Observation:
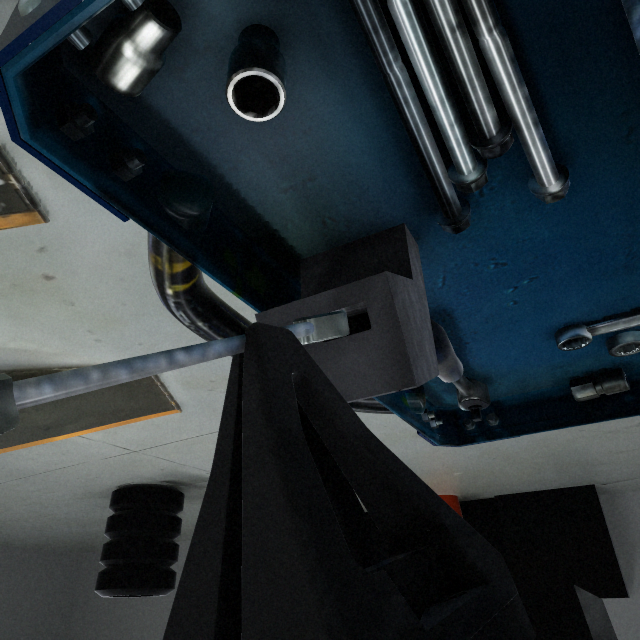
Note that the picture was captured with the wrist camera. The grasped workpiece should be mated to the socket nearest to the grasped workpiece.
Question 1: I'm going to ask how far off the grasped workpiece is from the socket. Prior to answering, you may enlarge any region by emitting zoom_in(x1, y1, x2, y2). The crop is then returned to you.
zoom_in(190, 190, 410, 410)
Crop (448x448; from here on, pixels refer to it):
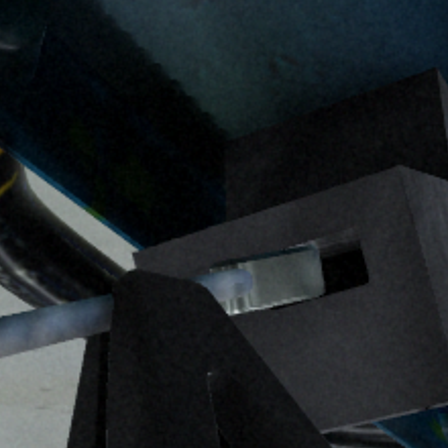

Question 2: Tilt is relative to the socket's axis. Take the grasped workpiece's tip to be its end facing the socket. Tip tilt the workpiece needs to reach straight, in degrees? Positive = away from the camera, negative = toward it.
+6°

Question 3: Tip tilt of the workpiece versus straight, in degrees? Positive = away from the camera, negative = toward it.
-6°

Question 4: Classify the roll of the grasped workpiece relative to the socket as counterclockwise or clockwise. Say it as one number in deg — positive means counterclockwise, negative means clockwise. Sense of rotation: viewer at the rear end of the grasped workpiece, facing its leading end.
-7

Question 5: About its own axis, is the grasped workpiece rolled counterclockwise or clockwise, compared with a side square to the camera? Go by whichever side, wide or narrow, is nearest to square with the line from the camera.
Clockwise

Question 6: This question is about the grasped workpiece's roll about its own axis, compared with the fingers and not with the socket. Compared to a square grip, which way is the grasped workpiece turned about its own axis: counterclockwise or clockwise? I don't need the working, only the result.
Clockwise

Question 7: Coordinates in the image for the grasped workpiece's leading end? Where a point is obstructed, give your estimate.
(293, 272)

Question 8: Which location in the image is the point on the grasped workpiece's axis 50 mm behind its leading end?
(97, 318)

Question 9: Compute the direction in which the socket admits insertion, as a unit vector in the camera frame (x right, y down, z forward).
[0.40, 0.00, 0.92]

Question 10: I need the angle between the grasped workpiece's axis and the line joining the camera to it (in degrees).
29°

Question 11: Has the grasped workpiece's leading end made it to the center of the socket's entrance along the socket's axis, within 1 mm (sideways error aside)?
No

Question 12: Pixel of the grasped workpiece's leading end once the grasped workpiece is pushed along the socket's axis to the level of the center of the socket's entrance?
(311, 272)

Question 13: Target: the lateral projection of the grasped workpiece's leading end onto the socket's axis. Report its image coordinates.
(293, 270)
